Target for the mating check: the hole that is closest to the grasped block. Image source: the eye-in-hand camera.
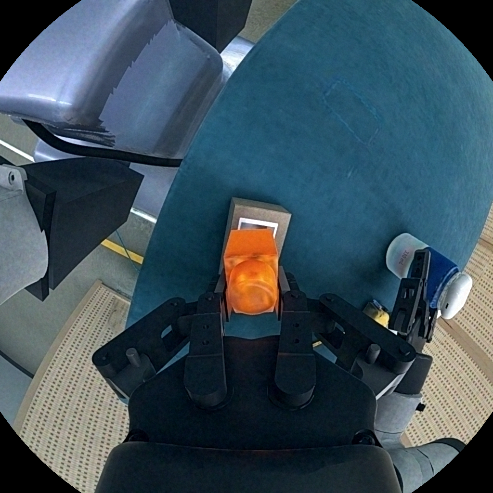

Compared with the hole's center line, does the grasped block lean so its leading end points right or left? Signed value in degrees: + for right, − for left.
9
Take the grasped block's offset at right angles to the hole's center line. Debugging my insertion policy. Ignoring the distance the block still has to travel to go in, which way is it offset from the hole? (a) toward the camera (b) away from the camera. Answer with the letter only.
a
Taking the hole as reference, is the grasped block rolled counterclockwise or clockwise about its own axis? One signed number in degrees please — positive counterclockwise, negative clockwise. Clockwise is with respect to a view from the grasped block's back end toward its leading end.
14
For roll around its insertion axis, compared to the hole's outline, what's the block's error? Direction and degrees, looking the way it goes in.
Counterclockwise 14°
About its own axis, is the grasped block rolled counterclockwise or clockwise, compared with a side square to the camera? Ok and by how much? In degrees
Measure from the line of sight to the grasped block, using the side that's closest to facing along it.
Counterclockwise, 2°
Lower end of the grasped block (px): [252, 266]
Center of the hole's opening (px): [251, 256]
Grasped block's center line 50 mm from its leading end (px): [252, 309]
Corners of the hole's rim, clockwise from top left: [241, 221], [275, 227], [259, 286], [229, 283]
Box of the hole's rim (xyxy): [229, 221, 275, 286]
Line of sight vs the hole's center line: 29°
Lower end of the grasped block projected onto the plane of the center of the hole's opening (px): [247, 251]
